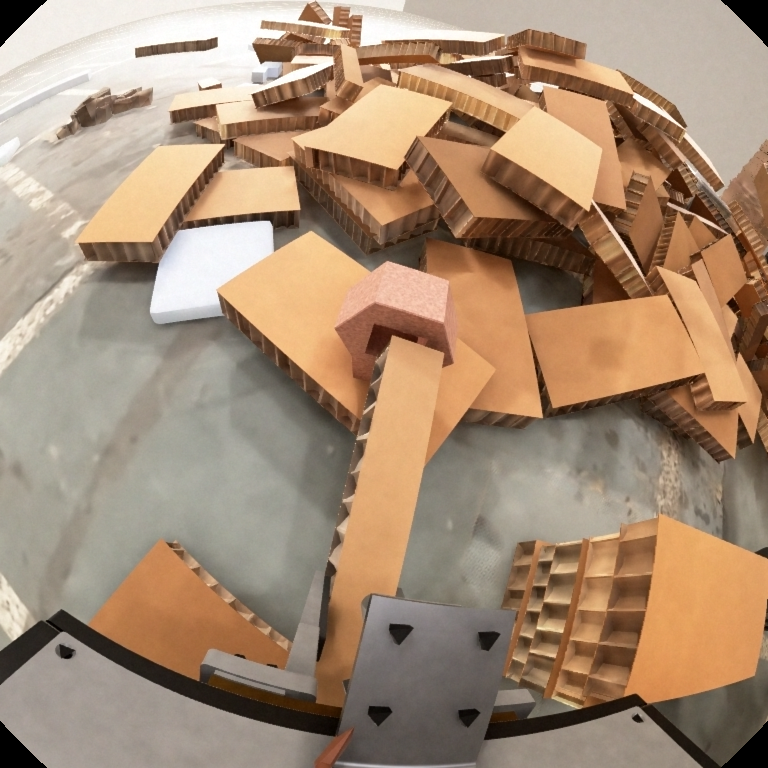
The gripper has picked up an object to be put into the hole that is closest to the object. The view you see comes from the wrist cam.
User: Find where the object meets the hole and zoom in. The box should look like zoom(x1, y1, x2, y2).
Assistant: zoom(320, 280, 630, 590)
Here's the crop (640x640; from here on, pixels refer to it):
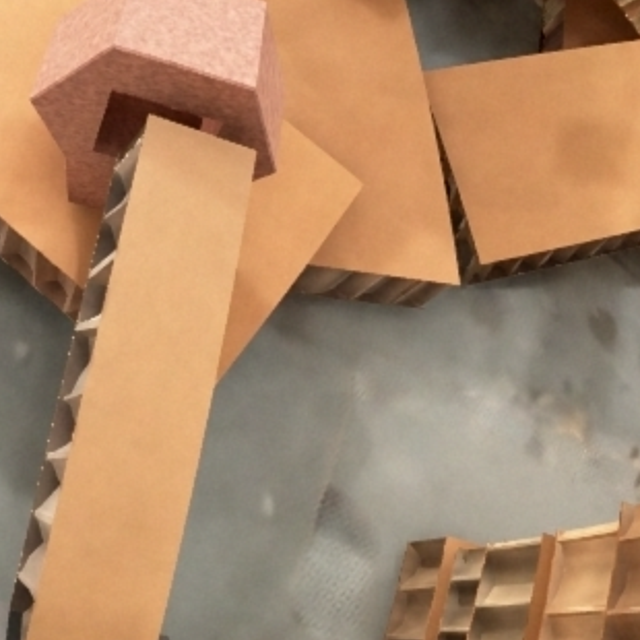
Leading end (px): (184, 152)
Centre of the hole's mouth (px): (154, 137)
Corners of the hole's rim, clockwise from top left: (111, 88), (224, 122), (191, 179), (92, 151)
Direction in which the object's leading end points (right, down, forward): [0.21, -0.92, 0.32]
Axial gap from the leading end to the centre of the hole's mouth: 4 mm
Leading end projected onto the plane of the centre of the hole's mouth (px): (186, 138)
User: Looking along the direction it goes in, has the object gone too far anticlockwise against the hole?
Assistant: No
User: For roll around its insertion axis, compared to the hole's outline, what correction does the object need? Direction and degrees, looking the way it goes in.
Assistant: Counterclockwise 6.3°
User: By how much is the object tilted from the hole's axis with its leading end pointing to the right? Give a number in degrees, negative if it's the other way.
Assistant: 0.5
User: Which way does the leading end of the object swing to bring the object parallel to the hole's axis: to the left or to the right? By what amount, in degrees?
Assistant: 0.5 degrees left
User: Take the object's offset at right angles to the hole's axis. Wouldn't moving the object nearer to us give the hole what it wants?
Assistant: No
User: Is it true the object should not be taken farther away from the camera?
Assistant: No
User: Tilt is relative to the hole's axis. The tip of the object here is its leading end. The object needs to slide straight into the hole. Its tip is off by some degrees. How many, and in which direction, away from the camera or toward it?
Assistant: 10.3 degrees, toward the camera.
